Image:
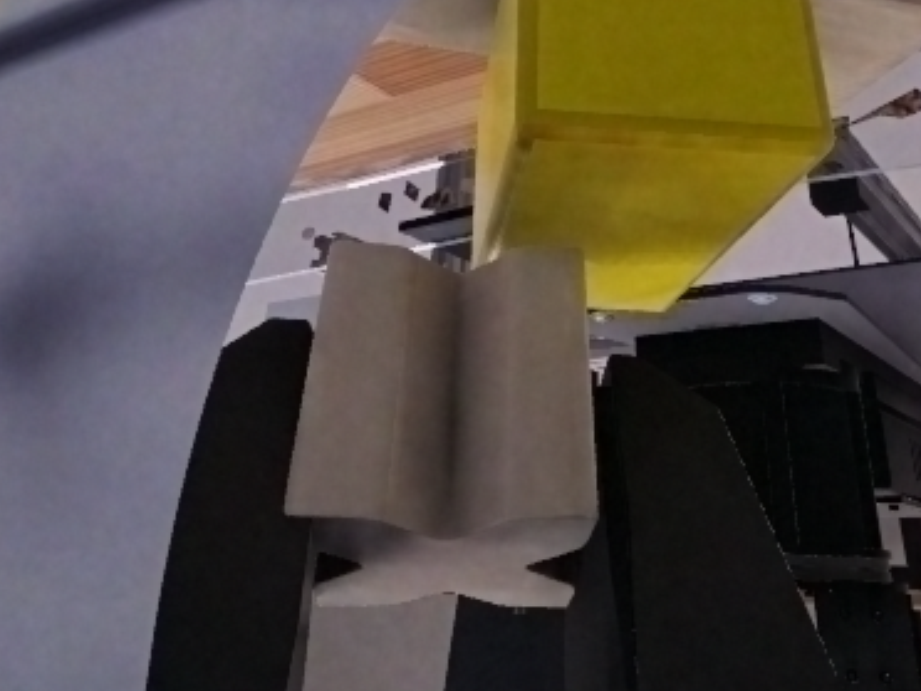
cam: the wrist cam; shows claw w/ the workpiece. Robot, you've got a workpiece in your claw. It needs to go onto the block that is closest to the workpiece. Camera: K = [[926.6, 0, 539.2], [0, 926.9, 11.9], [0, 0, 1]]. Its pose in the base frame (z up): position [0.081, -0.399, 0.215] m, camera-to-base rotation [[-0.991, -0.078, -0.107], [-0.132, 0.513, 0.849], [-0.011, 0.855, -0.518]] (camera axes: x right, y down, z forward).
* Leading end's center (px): x=459, y=306
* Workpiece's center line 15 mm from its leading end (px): x=451, y=454
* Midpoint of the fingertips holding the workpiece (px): x=456, y=403
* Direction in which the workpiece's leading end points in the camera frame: [-0.01, -0.69, 0.73]
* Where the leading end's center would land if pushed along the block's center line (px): x=463, y=234
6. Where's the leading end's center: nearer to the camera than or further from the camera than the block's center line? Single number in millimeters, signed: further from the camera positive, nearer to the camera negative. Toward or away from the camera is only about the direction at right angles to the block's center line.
-3.5
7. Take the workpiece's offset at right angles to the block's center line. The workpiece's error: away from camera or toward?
Toward the camera.
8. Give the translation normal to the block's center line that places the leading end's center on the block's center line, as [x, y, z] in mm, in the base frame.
[-16.9, 1.4, 0.0]
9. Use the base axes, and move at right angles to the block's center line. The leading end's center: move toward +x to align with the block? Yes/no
No
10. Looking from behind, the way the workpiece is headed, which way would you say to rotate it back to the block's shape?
Clockwise.
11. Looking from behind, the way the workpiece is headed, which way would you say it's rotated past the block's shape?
Counterclockwise.
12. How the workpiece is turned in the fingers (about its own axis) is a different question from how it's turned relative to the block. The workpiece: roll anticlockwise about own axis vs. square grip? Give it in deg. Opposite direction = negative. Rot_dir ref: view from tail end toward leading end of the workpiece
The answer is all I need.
+5
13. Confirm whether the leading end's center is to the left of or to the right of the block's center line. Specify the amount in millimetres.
16.6 mm left
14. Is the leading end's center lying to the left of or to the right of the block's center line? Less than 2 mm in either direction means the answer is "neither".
Left
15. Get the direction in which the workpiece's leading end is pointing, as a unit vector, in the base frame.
[-0.01, 0.27, -0.96]
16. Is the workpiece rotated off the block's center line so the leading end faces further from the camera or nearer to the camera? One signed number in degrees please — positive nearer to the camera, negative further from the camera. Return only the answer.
-15
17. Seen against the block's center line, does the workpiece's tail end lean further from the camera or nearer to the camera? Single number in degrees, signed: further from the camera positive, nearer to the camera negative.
-15
